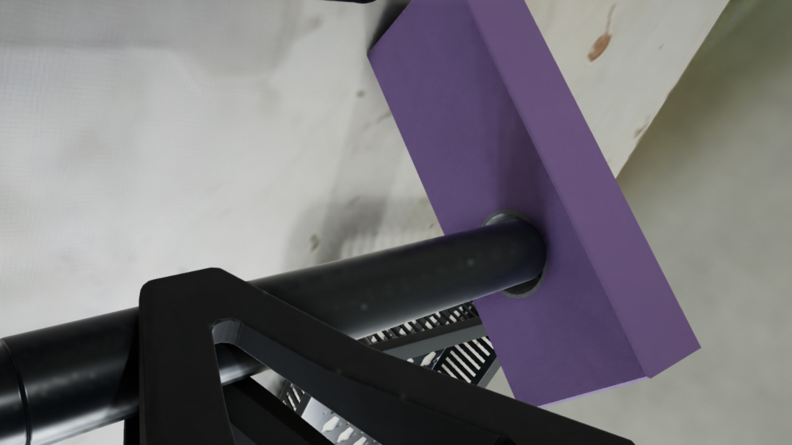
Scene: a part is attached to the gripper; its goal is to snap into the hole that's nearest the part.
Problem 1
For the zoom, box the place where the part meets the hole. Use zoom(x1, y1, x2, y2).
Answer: zoom(310, 130, 600, 420)
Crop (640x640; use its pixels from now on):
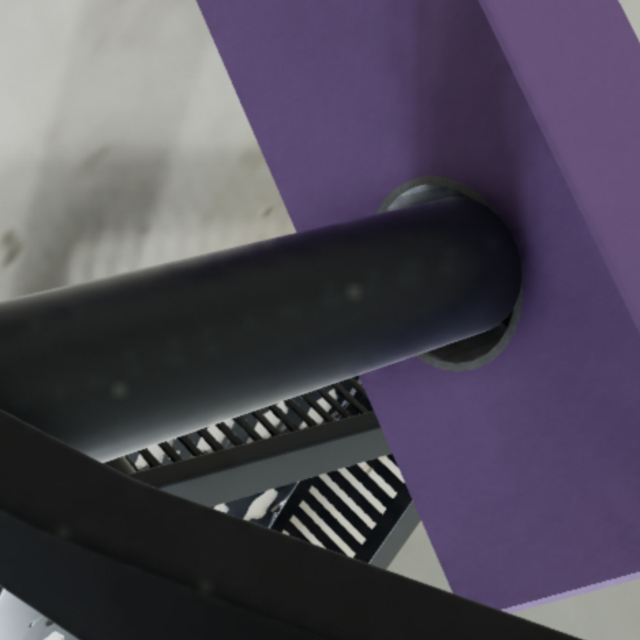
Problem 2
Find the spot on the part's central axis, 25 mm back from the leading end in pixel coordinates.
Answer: (331, 302)
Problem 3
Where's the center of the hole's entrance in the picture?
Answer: (440, 274)
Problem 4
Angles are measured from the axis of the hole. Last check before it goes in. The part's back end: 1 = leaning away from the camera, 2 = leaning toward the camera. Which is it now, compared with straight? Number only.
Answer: 2
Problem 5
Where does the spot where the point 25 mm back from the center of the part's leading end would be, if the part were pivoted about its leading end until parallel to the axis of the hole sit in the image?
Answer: (324, 305)
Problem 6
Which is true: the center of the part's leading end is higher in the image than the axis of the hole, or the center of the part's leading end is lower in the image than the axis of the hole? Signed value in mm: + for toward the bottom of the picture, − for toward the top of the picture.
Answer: 0
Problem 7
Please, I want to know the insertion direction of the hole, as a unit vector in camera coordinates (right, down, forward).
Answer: [0.76, -0.16, 0.63]
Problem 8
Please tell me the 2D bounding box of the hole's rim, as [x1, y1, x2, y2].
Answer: [373, 184, 514, 362]
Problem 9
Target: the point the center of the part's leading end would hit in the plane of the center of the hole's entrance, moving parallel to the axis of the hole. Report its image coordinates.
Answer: (468, 263)
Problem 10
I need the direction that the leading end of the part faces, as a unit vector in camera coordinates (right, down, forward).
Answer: [0.73, -0.14, 0.67]
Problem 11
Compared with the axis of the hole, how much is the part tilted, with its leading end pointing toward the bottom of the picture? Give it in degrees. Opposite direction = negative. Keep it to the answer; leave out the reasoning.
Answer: 0
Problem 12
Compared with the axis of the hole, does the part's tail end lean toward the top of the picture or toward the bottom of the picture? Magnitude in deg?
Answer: 0°
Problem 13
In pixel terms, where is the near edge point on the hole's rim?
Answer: (510, 254)
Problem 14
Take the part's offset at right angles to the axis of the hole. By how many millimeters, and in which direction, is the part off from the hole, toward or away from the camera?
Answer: 5 mm toward the camera
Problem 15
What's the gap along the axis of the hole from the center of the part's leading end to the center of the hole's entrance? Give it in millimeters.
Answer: 1 mm
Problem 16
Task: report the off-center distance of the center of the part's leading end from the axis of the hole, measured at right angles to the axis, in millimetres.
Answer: 5 mm
